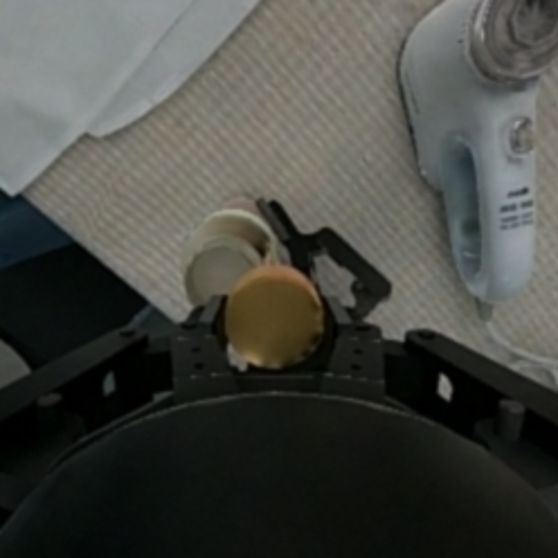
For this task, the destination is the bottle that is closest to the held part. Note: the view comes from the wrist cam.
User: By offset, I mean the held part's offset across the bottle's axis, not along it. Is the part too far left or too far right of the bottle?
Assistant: right

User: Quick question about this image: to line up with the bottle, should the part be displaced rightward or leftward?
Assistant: It should be displaced leftward.

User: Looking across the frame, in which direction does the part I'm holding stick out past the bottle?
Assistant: To the right.

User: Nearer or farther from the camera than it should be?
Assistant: farther

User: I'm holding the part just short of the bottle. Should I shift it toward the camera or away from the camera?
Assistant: I should shift it toward the camera.

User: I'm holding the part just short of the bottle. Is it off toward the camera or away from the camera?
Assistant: It's off away from the camera.
